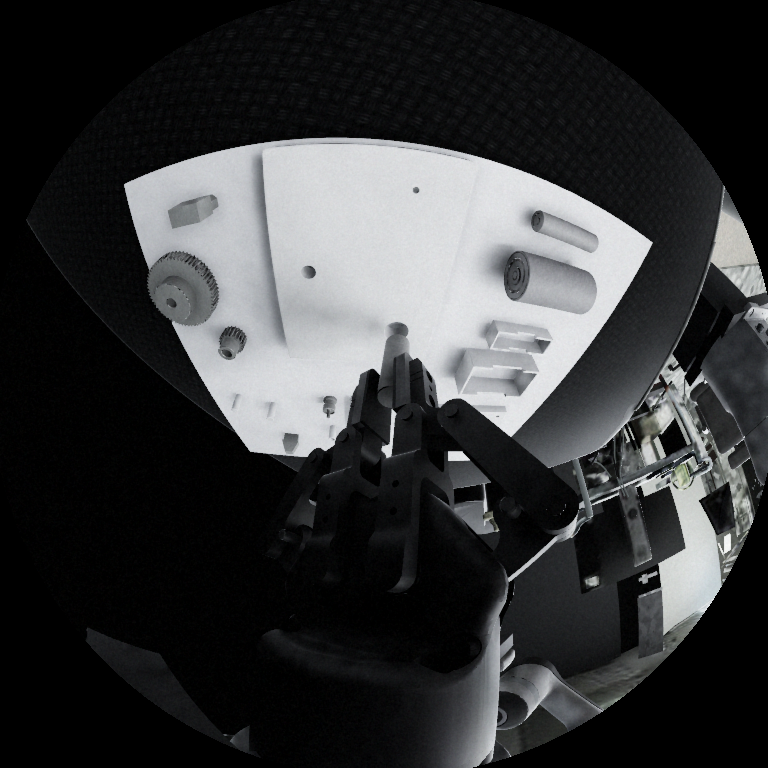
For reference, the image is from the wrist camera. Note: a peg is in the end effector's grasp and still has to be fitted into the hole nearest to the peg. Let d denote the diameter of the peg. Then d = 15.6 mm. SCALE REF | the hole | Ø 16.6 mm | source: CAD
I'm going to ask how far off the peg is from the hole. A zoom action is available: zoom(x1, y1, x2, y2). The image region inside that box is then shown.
zoom(330, 280, 470, 420)
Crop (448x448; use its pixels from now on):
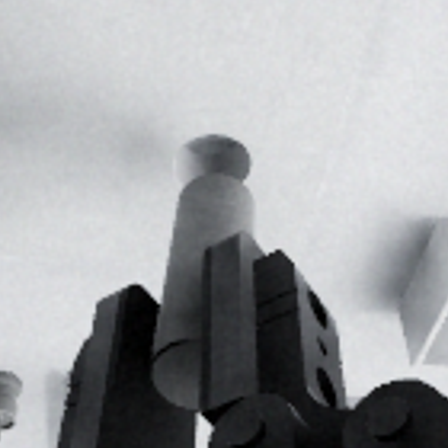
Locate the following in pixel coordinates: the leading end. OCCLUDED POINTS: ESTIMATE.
[216, 205]
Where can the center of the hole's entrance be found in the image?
[212, 165]
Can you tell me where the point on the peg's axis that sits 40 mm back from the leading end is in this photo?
[202, 339]
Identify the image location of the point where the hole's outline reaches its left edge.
[172, 168]
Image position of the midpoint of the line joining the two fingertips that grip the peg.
[201, 328]
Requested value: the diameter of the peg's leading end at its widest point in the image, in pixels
78 px
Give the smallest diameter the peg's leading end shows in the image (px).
65 px
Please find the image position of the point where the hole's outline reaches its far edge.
[214, 194]
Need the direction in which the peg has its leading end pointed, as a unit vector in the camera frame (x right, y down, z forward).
[0.10, -0.66, 0.75]
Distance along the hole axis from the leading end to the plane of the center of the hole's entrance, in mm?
16.6 mm
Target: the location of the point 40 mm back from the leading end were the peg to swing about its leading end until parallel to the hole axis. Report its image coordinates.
[228, 369]
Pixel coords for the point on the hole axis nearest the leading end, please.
[216, 218]
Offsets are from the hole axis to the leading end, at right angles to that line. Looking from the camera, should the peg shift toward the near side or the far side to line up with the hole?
Far side
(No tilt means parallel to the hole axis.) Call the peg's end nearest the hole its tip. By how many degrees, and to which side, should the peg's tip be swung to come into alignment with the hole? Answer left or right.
5 degrees, left
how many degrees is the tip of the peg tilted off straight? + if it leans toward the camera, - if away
-11°
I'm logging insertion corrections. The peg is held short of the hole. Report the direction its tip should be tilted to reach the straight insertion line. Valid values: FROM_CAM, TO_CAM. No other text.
TO_CAM
